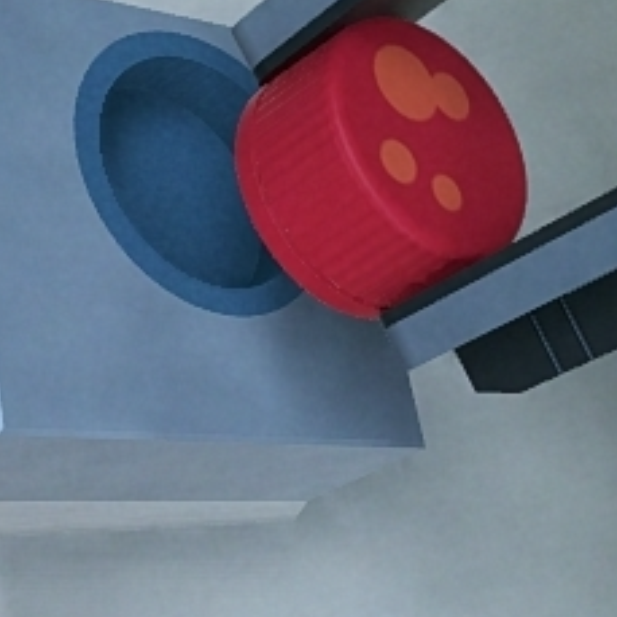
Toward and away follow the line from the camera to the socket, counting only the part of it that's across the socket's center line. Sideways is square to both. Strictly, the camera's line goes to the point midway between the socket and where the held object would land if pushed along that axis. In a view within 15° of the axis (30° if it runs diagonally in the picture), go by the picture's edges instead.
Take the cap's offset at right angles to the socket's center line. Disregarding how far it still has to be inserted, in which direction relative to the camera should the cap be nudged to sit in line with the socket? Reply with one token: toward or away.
away
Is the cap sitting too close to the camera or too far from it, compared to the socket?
Too close
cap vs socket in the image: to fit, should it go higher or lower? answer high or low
high
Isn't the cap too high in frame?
No
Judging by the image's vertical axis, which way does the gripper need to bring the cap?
Up
